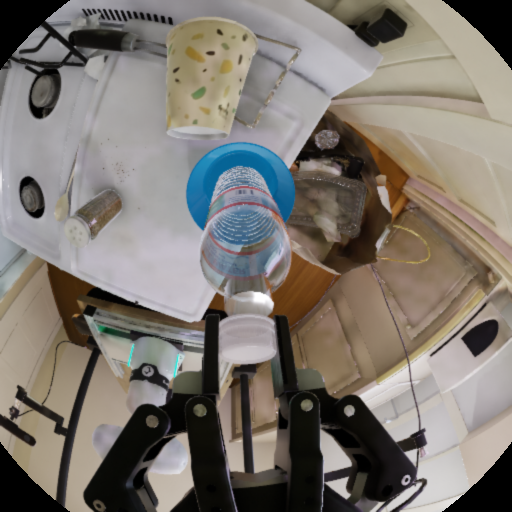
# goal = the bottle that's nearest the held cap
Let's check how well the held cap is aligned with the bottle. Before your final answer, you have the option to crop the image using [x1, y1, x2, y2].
[190, 260, 300, 370]
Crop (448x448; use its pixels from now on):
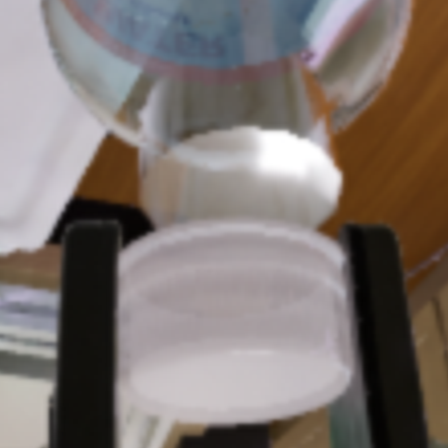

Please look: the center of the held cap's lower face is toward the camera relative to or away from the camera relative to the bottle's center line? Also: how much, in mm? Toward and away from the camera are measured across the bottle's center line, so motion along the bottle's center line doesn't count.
Away, 5 mm

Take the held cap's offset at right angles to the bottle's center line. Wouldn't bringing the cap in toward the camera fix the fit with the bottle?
Yes

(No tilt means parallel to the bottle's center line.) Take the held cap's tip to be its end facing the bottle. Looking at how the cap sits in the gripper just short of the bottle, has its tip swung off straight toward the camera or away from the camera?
Its tip has swung 9° toward the camera.

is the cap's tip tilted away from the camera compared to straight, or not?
no

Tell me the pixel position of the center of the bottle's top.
(241, 199)

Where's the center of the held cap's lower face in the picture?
(228, 276)

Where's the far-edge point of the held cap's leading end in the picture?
(232, 323)

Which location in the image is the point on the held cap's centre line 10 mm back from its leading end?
(233, 352)

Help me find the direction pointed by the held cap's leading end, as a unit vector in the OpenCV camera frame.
[-0.08, -0.70, 0.71]

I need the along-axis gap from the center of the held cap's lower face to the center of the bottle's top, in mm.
8 mm

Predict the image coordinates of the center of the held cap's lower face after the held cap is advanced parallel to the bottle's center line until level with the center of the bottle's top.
(226, 227)
